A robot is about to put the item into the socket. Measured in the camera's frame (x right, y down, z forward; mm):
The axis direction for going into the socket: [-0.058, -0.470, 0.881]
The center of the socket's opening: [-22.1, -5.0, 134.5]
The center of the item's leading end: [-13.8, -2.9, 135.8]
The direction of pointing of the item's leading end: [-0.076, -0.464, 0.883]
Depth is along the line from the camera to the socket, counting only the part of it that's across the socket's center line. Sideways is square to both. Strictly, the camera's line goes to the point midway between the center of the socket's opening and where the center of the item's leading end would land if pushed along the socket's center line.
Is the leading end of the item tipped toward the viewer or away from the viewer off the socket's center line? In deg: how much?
Away, 1°
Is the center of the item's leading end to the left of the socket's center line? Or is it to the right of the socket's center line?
Right
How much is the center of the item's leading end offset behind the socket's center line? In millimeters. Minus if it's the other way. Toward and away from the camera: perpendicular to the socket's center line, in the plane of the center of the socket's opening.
+1.0
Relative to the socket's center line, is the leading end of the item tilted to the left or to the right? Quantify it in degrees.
Left, 1°
